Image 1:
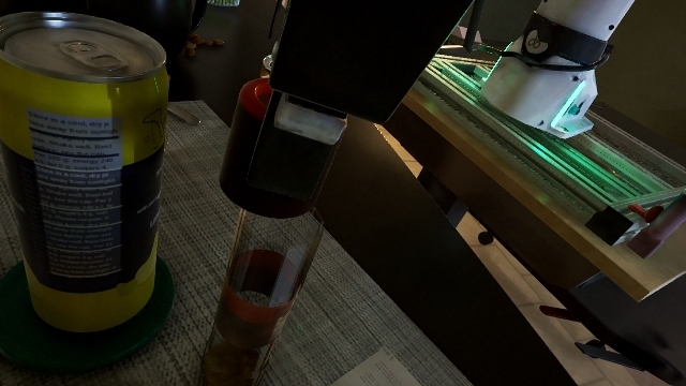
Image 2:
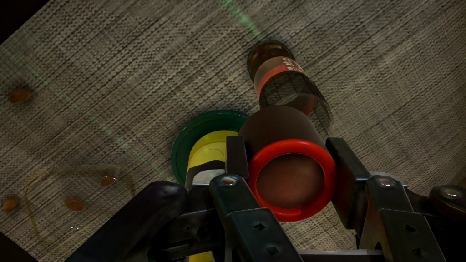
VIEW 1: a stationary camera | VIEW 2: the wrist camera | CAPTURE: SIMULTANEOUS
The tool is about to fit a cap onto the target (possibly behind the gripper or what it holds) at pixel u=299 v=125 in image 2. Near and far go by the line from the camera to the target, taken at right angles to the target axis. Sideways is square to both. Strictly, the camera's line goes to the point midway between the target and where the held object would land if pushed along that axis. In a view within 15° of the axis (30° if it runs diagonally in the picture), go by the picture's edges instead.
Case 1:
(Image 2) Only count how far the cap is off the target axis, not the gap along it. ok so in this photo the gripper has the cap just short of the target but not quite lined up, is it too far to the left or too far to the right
too far to the left

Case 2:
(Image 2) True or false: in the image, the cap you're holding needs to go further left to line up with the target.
False

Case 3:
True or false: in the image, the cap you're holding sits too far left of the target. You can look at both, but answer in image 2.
True

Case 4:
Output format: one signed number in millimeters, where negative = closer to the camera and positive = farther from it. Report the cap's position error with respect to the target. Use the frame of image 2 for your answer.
2.7

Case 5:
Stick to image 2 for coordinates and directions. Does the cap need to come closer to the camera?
Yes.

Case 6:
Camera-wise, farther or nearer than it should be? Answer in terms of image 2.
Farther
